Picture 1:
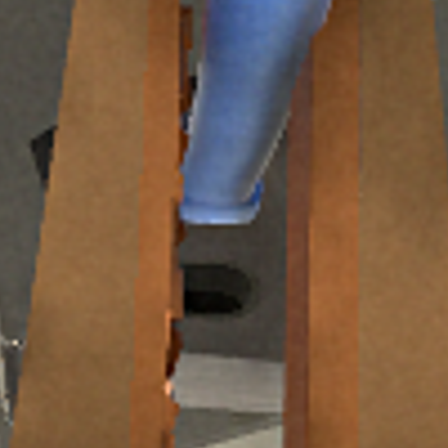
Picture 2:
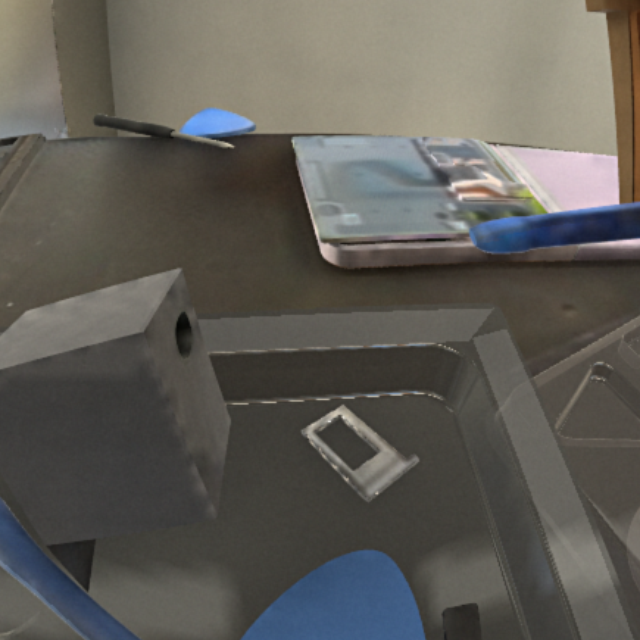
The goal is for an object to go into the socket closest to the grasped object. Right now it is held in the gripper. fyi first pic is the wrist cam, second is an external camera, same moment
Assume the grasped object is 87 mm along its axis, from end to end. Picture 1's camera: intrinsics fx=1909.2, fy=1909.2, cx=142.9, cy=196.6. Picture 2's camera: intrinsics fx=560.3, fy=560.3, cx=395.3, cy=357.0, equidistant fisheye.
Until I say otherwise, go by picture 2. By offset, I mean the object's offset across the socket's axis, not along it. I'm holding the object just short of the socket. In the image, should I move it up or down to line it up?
down
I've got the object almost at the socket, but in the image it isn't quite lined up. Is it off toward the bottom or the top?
top
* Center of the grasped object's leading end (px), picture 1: (205, 213)
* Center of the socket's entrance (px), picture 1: (207, 288)
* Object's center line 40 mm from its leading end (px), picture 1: (249, 29)
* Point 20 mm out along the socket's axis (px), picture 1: (218, 238)
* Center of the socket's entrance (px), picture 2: (184, 335)
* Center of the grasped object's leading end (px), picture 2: (469, 240)
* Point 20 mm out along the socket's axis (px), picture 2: (320, 304)
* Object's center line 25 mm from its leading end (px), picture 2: (620, 219)
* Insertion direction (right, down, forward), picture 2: [-0.97, 0.21, -0.08]
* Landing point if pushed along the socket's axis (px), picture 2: (178, 302)
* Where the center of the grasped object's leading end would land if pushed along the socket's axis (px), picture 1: (184, 326)
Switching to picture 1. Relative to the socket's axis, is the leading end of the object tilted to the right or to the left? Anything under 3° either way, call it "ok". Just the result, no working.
ok
